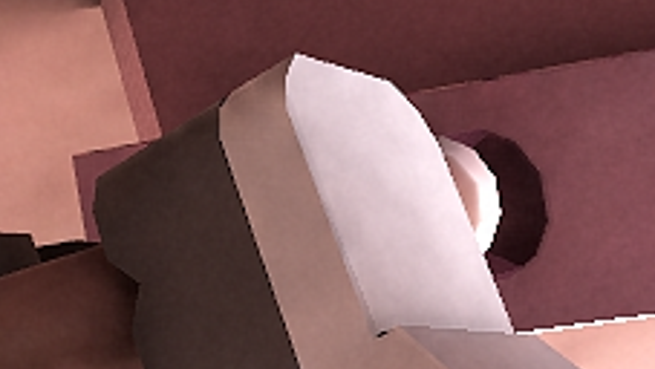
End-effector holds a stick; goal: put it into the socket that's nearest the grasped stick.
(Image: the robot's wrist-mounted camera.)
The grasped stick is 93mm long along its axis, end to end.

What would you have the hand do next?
Tilt the stick's tail end 3.3° toward the viewer, pivoting on its leading end. Shift the stick 0.9 mm toward the bottom of the picture. Then slide it straight in.
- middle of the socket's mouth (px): (477, 206)
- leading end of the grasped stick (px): (437, 205)
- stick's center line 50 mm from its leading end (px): (127, 269)
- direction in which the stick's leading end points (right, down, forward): [0.34, -0.04, 0.94]
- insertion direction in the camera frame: [0.29, -0.04, 0.96]
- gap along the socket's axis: 11.3 mm
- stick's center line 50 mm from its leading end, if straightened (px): (168, 266)
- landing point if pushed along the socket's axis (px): (478, 196)
